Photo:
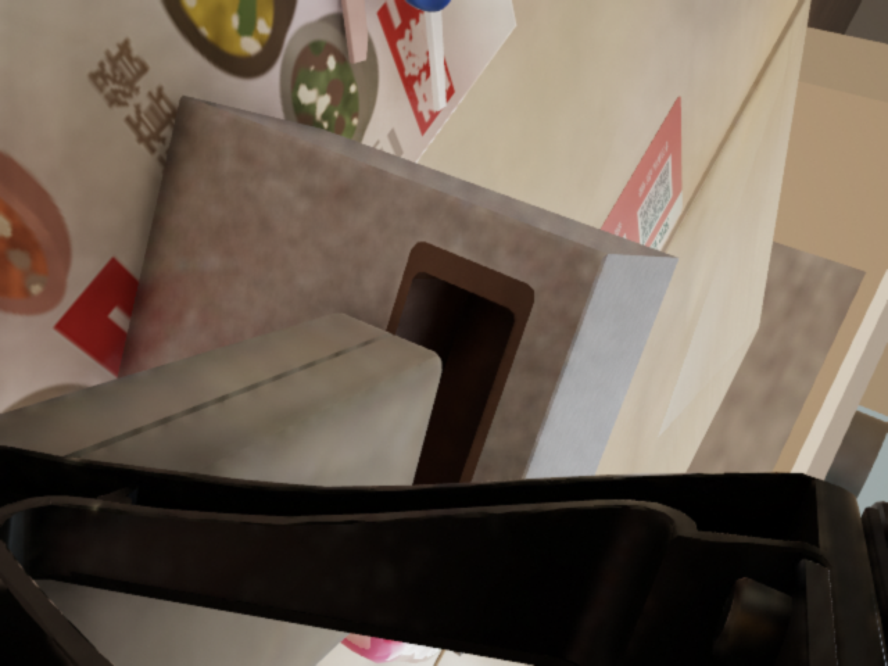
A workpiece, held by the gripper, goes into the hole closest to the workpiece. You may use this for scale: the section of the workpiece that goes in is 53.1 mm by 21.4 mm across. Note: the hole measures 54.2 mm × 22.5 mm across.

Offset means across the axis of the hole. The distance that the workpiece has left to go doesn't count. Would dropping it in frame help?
No

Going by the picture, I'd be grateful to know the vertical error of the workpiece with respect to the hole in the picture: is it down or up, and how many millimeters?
Down, 3.3 mm

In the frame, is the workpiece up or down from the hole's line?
It's down from the line in the frame.

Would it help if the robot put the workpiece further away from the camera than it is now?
No

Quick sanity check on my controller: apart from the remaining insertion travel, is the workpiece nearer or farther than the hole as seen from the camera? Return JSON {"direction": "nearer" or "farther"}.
{"direction": "farther"}

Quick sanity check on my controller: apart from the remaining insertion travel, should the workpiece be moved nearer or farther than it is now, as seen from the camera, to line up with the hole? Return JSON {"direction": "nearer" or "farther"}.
{"direction": "nearer"}

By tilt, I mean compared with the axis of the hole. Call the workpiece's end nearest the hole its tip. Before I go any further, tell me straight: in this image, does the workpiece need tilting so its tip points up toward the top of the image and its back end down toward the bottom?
No
